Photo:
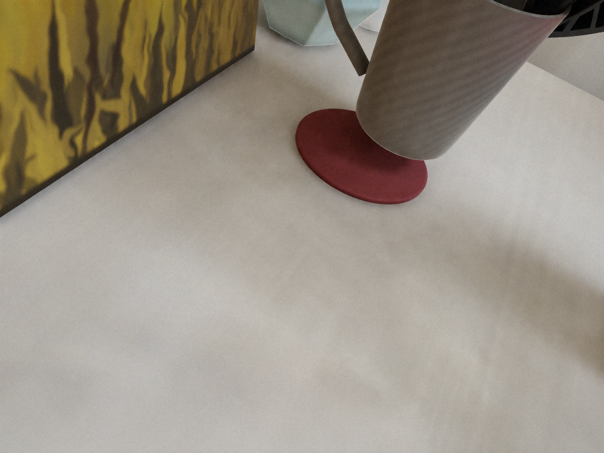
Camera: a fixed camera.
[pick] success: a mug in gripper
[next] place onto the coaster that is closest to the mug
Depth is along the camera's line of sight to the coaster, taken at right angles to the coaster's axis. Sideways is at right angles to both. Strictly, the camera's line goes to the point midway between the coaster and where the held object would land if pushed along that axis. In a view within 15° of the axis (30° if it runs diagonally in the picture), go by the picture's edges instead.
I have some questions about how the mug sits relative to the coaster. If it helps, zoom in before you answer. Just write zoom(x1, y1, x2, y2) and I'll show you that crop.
zoom(210, 0, 550, 340)
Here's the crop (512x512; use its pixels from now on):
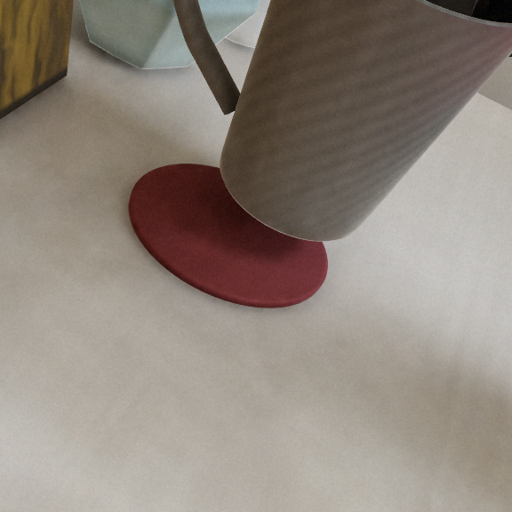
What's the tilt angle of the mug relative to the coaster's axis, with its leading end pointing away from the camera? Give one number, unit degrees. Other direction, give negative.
3
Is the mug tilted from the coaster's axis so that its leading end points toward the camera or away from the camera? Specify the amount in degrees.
Away, 3 degrees
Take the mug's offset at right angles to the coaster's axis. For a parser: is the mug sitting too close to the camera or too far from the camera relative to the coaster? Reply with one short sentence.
It is too far from the camera.
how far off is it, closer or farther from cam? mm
farther, 13 mm
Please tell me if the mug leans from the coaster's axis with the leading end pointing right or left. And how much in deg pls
Left, 1 degree
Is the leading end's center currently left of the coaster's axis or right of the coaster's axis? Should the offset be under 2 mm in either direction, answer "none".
Right
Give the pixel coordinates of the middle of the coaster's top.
(231, 227)
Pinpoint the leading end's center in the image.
(289, 190)
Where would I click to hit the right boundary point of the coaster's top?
(327, 275)
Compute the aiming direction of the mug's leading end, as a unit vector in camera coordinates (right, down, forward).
[-0.30, 0.64, 0.71]
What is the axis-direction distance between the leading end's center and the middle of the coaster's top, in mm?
21 mm
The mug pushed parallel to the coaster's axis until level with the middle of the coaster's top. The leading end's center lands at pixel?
(269, 228)
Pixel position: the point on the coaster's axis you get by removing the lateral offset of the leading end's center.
(250, 188)
